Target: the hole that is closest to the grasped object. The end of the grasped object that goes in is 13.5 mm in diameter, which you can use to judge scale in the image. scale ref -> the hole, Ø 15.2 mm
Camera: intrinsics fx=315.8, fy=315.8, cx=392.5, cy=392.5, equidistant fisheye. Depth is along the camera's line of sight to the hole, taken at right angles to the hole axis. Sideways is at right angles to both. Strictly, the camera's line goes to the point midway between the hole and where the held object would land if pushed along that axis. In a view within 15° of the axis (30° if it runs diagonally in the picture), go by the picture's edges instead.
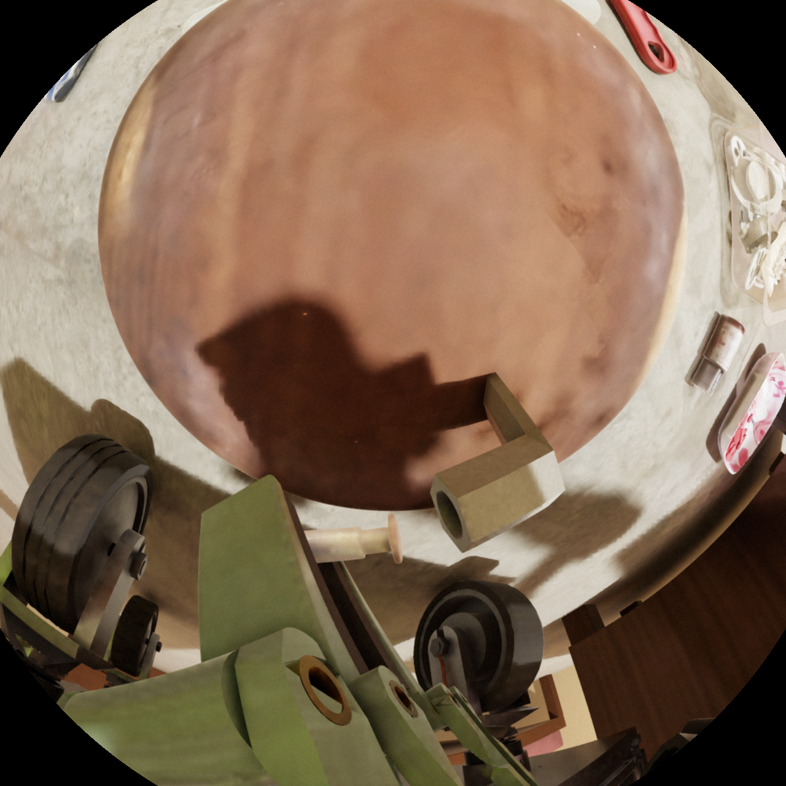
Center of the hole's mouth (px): (448, 515)
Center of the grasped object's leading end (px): (400, 537)
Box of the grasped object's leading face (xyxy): [395, 512, 404, 562]
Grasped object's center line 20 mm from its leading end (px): (325, 545)
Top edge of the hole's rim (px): (437, 490)
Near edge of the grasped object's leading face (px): (397, 537)
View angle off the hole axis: 73.2°
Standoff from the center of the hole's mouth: 15.0 mm
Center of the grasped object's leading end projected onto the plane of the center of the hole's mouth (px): (451, 515)
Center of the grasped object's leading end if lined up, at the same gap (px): (398, 536)
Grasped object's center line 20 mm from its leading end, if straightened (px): (326, 563)
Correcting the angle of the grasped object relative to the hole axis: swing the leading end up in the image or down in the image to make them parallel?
Up
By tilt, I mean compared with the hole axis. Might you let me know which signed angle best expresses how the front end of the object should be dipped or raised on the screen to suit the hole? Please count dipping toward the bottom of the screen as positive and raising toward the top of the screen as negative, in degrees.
-13.4°
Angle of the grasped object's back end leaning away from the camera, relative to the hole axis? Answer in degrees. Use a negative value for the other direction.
11.8
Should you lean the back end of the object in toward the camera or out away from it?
toward
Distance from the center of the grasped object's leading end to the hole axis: 2.2 mm
